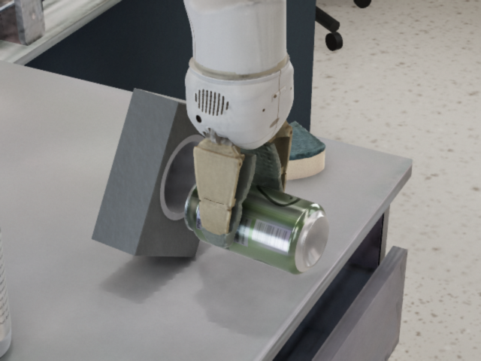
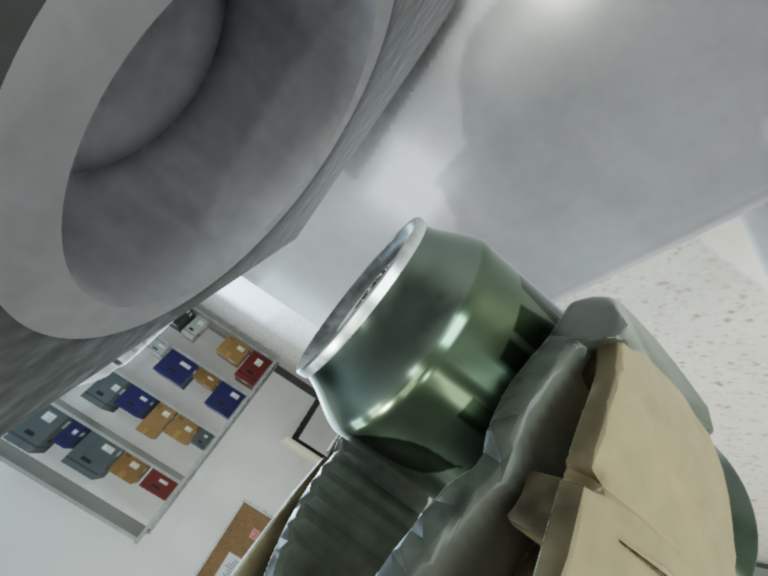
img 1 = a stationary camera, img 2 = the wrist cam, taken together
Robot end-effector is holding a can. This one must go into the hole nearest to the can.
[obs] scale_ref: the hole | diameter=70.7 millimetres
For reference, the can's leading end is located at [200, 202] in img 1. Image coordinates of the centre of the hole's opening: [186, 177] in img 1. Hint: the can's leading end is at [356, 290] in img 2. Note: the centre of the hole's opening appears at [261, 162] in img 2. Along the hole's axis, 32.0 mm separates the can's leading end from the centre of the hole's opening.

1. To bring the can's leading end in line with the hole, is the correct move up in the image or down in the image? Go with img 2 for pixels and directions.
up

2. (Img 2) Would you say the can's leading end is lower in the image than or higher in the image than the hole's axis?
lower

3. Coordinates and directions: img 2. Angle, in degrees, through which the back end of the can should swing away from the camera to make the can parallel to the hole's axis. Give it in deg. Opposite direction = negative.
0.3

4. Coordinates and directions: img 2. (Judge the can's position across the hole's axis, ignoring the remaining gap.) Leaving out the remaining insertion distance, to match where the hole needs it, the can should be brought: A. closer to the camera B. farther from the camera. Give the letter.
A
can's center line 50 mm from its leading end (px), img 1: [246, 218]
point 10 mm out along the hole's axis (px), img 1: [195, 180]
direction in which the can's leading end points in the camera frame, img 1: [-0.84, -0.28, 0.46]
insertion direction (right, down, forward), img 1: [-0.84, -0.28, 0.46]
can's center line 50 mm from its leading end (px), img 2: [484, 391]
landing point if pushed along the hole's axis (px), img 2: [260, 215]
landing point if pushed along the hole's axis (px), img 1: [171, 192]
